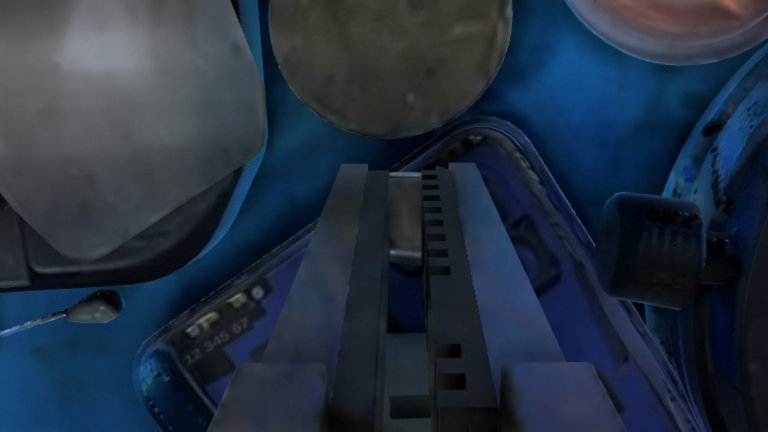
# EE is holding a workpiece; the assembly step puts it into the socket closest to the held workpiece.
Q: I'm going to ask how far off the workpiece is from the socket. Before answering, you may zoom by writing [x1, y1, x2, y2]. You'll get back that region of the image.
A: [190, 12, 610, 432]
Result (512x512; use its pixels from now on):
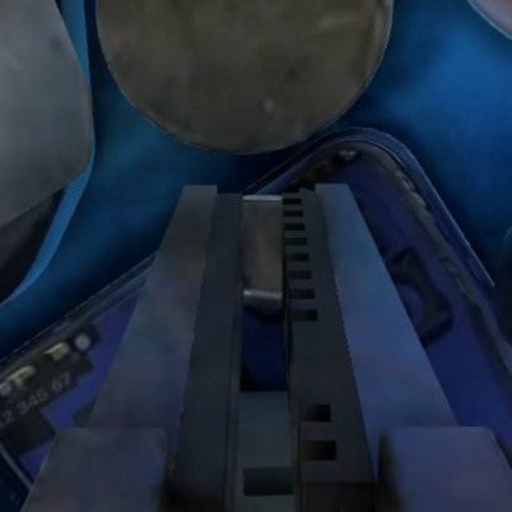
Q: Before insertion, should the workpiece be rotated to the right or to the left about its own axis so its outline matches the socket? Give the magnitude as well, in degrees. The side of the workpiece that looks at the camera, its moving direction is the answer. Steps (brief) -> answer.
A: Across its leading end, its midline runs from (239, 303) to (293, 306)
Matched to the socket, that would run from (239, 305) to (293, 305)
So it's rolled about 11° to the left
Answer: 11° right
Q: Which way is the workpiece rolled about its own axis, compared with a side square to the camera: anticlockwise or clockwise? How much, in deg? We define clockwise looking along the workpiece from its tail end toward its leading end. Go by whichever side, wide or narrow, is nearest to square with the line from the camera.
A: 9° clockwise
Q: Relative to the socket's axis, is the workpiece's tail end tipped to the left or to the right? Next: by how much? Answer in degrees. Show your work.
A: Leading end at (266, 305)
10 mm back along its center line: (266, 219)
If it were straight, that would be at (264, 219)
The difference has a component of 2.6 px to the right
At about 8.79 px/mm, that's 2.6 / 8.79 = 0.3 mm
Its tail end leans asin(0.3 / 10) = 2° that way, so its leading end points to the left
Answer: 2° right
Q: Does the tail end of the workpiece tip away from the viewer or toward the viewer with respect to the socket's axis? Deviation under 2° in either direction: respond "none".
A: none
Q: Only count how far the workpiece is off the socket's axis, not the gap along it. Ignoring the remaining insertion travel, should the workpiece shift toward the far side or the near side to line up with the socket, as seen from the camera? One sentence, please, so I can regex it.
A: It should shift toward the near side.
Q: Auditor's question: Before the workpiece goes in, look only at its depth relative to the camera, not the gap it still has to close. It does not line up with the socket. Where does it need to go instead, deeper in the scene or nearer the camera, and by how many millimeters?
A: Nearer the camera, 3.7 mm
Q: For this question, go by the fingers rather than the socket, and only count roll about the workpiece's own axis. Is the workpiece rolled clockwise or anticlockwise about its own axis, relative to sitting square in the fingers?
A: Clockwise
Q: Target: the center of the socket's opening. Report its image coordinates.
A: (288, 480)
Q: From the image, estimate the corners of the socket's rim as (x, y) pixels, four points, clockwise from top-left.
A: (242, 467), (330, 465), (336, 493), (242, 496)
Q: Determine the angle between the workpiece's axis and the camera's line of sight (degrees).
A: 76
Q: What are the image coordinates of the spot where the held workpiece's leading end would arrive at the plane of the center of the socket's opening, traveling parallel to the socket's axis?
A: (270, 467)
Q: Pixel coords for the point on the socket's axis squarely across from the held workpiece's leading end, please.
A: (284, 312)
